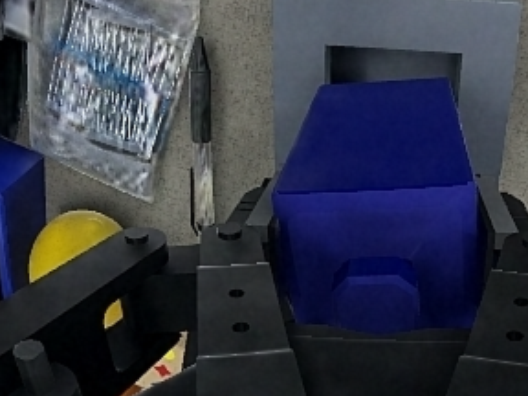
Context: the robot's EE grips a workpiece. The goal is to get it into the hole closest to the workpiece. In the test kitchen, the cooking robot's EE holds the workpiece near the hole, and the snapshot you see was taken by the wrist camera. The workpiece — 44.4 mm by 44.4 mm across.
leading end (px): (388, 140)
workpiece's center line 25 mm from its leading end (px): (386, 172)
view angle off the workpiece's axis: 23.2°
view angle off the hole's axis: 22.2°
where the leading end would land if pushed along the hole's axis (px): (389, 124)
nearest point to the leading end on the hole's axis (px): (388, 128)
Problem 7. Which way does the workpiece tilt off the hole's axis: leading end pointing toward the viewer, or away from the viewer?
away
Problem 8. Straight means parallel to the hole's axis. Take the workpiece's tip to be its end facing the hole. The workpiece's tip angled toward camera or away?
away
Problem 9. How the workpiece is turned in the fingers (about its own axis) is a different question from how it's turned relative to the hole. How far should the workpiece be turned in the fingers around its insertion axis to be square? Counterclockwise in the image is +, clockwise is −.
-5.7°
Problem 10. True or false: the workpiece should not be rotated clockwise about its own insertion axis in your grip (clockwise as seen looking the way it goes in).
False
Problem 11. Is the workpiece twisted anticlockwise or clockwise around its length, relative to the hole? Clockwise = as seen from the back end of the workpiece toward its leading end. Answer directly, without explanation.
anticlockwise
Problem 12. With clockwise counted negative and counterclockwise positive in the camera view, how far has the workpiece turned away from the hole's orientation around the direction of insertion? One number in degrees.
+7.2°
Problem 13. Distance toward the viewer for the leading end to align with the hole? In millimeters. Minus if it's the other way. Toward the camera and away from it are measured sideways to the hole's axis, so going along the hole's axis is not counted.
5
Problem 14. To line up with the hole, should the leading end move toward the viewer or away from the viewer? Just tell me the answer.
toward
